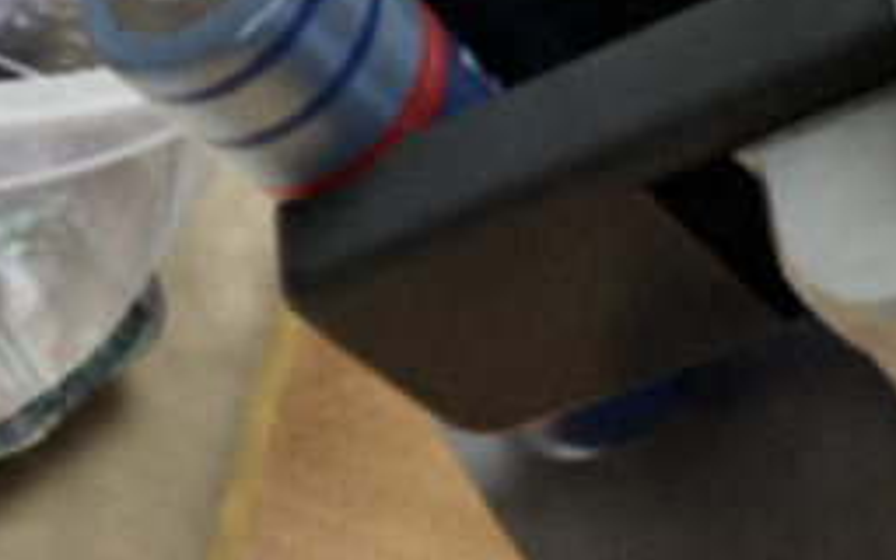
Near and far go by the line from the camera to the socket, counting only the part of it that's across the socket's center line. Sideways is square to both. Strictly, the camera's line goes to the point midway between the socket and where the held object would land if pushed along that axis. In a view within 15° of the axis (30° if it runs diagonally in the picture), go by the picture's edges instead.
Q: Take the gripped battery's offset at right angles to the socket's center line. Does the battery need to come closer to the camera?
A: No.

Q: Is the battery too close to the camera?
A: Yes.

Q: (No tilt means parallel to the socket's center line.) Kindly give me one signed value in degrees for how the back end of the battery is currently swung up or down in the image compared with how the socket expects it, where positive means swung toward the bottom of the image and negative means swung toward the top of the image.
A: -9°

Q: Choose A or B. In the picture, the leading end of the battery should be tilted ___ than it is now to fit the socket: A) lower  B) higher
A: B

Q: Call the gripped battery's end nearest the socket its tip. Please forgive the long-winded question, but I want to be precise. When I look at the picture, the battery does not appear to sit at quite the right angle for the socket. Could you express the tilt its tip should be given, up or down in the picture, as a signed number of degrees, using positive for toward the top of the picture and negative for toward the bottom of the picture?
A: +9°

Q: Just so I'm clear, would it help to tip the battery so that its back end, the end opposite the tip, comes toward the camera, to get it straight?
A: No

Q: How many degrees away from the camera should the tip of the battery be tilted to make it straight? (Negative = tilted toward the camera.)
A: -8°

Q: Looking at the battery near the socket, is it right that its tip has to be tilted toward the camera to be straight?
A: Yes
